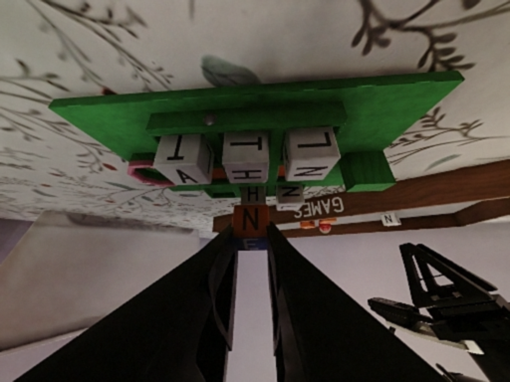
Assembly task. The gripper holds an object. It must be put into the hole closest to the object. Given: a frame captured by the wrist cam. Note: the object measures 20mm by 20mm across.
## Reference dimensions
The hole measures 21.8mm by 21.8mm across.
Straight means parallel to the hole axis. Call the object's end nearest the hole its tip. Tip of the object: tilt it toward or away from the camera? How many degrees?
Toward, 19°
